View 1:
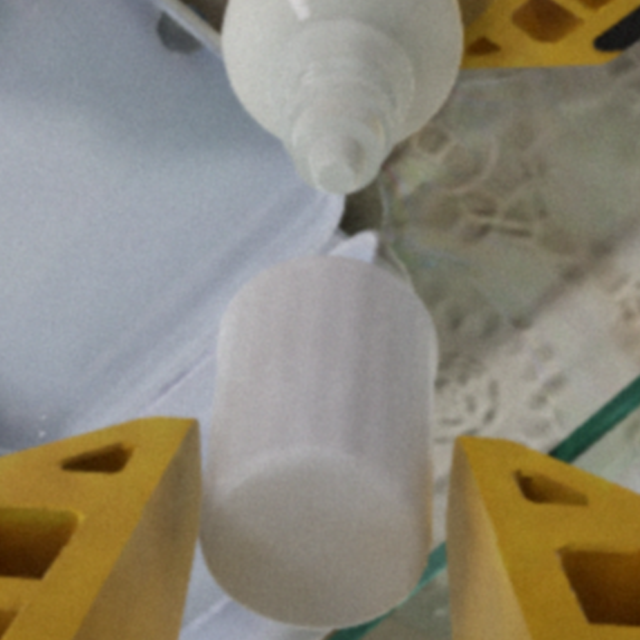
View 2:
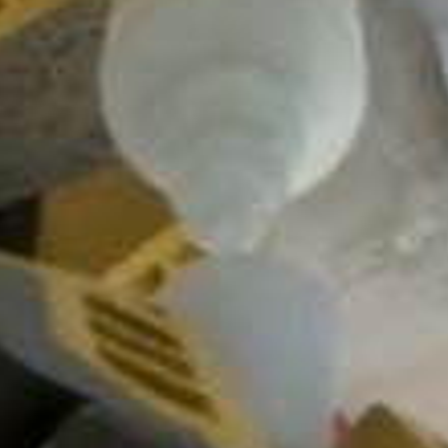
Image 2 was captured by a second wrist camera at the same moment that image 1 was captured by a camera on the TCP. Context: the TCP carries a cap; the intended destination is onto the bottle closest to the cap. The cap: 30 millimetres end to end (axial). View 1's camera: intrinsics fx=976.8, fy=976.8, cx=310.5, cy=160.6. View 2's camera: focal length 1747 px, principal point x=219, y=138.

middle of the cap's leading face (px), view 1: x=327, y=349
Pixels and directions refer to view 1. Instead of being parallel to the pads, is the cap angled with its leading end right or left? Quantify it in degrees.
0°
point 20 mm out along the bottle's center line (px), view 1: x=331, y=256
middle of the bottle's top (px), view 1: x=336, y=177
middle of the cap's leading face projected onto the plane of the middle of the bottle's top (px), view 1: x=335, y=214
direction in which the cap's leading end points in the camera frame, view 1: [0.06, -0.39, 0.92]
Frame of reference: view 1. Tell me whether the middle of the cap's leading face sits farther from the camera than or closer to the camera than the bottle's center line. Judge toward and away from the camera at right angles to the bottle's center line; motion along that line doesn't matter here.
farther
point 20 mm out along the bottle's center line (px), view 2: x=222, y=320
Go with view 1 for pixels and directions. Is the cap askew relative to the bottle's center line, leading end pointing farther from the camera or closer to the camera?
farther
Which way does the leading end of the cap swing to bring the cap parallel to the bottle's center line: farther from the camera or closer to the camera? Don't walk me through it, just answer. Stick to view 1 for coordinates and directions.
closer
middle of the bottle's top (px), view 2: x=225, y=241
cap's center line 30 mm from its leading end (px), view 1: x=313, y=547
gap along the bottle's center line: 30.1 mm
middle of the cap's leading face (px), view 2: x=245, y=330
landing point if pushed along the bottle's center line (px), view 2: x=246, y=209
